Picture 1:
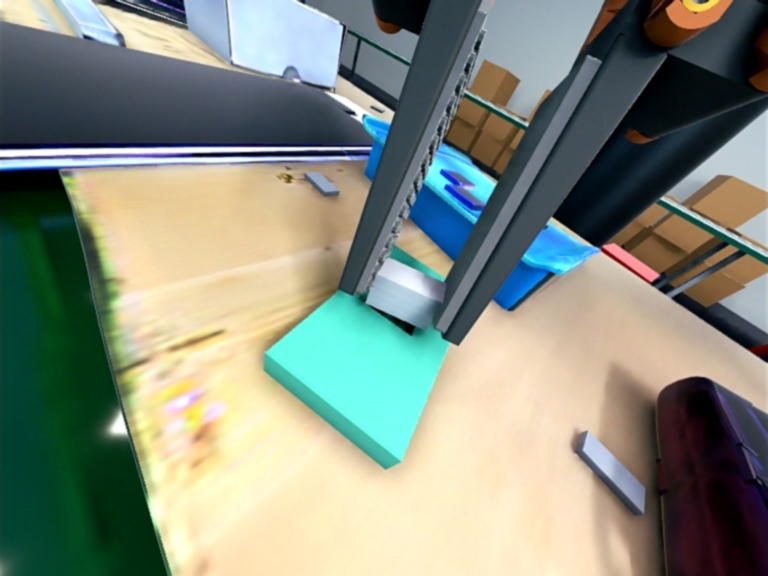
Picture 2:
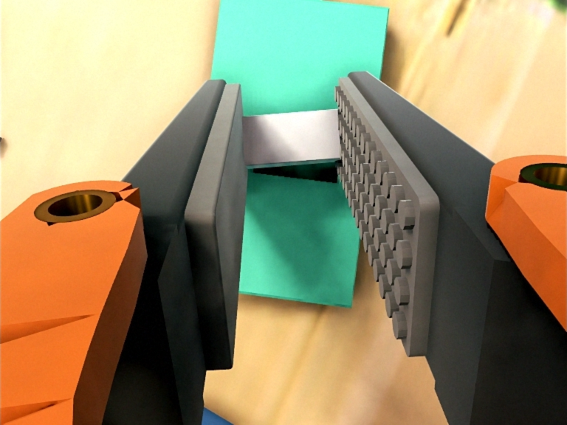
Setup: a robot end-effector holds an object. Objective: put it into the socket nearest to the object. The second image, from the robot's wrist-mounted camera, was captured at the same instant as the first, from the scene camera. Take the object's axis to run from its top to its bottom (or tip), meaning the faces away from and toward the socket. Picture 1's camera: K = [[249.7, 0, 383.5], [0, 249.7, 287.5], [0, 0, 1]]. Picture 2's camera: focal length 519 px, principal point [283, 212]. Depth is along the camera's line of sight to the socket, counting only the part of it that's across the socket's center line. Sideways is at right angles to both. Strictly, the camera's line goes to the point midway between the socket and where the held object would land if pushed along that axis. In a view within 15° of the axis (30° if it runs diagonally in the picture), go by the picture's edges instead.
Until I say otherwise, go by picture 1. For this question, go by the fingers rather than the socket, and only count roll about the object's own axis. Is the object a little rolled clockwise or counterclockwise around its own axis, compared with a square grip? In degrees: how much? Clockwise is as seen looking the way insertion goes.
1° counterclockwise
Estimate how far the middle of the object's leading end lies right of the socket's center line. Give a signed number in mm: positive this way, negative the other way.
1.8
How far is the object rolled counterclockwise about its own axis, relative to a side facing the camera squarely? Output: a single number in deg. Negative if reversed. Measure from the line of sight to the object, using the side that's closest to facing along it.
5
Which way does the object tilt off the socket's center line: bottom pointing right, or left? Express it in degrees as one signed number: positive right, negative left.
3
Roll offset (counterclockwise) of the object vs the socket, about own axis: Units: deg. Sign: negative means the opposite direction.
12
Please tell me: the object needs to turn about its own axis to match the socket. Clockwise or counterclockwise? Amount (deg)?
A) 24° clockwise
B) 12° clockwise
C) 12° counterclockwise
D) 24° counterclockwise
B
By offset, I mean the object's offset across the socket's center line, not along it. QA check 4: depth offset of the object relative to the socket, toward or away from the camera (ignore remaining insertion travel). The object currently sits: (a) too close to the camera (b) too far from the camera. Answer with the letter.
a
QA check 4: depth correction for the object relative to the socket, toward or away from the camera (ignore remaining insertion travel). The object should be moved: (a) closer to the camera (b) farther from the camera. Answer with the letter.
b
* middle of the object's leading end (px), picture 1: [399, 306]
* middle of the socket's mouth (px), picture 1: [392, 307]
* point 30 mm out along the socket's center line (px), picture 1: [435, 235]
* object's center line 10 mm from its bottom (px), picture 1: [411, 283]
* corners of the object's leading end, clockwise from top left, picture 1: [375, 284], [430, 309], [425, 330], [365, 302]
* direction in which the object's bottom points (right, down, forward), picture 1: [-0.31, 0.71, 0.63]
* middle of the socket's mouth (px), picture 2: [296, 154]
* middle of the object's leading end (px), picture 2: [289, 143]
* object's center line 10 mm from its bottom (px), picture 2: [290, 138]
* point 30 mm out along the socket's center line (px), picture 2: [294, 136]
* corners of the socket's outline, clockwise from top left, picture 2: [255, 126], [344, 136], [338, 183], [249, 172]
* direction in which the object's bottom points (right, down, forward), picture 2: [-0.02, -0.04, 1.00]
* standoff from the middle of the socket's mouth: 4.2 mm
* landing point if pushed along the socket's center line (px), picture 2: [289, 145]
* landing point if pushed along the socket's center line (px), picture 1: [394, 314]
